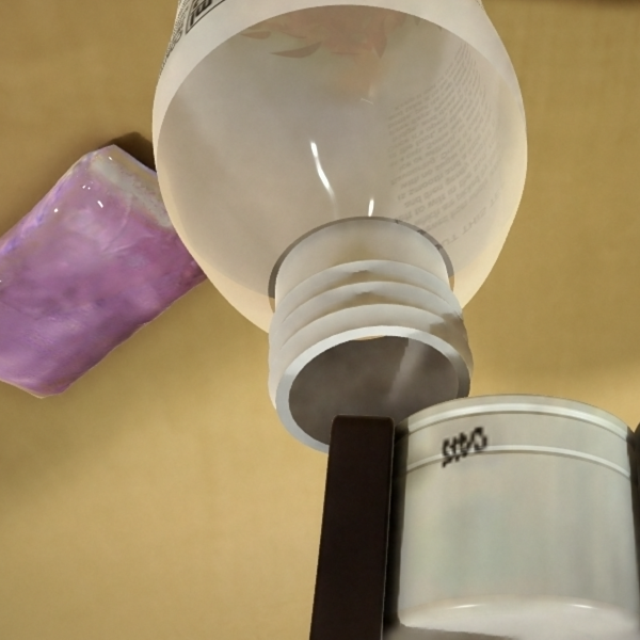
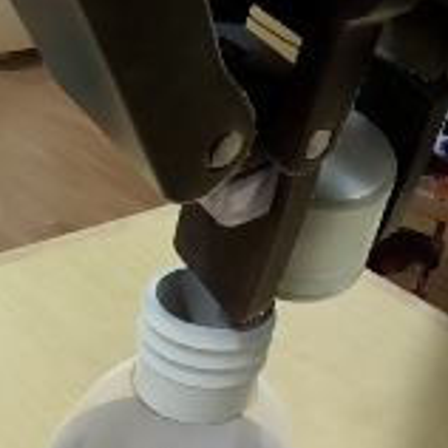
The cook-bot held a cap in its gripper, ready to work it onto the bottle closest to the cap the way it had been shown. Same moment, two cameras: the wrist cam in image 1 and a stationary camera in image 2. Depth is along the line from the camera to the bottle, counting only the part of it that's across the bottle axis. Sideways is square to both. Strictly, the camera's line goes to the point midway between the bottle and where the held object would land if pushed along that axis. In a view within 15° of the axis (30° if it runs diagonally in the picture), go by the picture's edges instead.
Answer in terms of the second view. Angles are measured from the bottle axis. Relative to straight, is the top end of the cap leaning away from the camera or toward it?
It leans 17 degrees toward the camera.
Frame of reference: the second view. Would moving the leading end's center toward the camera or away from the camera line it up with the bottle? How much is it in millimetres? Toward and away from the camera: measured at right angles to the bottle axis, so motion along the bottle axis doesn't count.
Toward, 10.4 mm
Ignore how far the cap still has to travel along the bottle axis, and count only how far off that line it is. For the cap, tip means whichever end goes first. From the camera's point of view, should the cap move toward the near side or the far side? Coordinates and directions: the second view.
Toward the near side.
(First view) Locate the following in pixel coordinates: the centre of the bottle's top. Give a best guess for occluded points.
(375, 395)
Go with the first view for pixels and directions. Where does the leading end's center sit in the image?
(511, 450)
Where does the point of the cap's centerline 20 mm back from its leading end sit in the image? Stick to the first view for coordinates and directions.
(512, 614)
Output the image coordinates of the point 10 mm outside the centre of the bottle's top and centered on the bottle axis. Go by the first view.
(382, 458)
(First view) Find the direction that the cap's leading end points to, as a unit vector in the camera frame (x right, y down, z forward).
[-0.01, -0.79, 0.61]
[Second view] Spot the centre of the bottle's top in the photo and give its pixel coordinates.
(211, 295)
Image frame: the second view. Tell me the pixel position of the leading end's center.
(289, 238)
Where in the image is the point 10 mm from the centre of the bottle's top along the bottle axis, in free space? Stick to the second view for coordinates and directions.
(219, 248)
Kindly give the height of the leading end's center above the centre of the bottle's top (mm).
9.0 mm
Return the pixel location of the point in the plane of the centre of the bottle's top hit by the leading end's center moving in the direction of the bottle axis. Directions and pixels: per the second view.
(281, 279)
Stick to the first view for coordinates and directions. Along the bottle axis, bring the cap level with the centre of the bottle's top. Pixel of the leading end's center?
(498, 397)
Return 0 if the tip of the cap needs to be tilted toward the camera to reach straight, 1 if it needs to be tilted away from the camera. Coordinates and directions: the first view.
1
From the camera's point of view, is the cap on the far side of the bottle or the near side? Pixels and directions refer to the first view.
The far side
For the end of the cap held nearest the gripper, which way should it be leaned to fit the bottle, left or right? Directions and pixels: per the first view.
right
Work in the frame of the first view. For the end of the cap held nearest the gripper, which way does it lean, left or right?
left
